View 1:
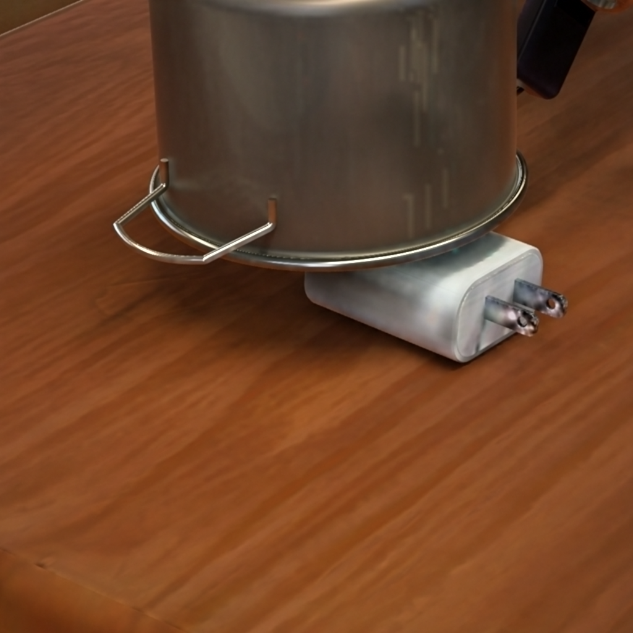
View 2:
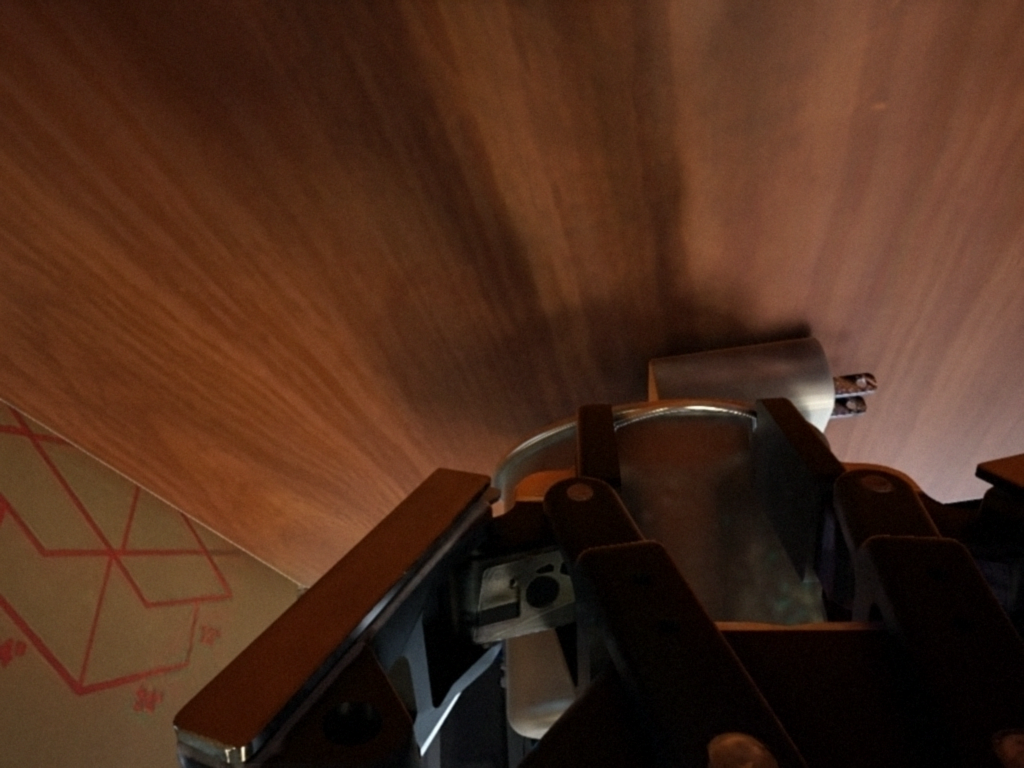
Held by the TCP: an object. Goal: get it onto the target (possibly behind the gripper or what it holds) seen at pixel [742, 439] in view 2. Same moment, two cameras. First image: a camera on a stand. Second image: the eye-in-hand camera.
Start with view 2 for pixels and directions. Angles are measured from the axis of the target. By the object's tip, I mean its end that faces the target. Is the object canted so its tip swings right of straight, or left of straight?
Right

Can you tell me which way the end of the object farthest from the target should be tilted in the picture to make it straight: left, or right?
Right

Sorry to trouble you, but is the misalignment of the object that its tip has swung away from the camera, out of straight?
No

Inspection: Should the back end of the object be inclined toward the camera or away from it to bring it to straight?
The back end should be inclined 2.8° toward the camera.
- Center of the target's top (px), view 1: (426, 234)
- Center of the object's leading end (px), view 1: (338, 185)
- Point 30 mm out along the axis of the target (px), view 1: (434, 124)
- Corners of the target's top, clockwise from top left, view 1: (314, 224), (386, 187), (537, 244), (468, 283)
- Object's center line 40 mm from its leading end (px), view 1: (333, 40)
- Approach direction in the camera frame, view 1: [-0.05, 0.88, 0.47]
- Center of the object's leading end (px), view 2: (655, 473)
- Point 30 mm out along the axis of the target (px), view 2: (767, 537)
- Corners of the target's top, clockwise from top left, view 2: (660, 425), (837, 403), (816, 452), (659, 471)
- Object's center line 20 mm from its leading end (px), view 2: (663, 540)
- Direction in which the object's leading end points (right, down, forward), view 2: [-0.02, -0.88, 0.48]
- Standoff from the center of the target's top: 6.0 mm
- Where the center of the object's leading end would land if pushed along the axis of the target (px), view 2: (652, 455)
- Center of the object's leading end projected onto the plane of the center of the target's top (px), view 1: (337, 206)

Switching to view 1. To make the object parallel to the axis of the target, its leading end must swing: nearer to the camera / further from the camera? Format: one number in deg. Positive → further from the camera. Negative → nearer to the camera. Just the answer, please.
-0.8

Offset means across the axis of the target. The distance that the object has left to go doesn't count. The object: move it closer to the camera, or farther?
Closer

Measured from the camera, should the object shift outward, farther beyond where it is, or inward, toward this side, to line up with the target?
Inward
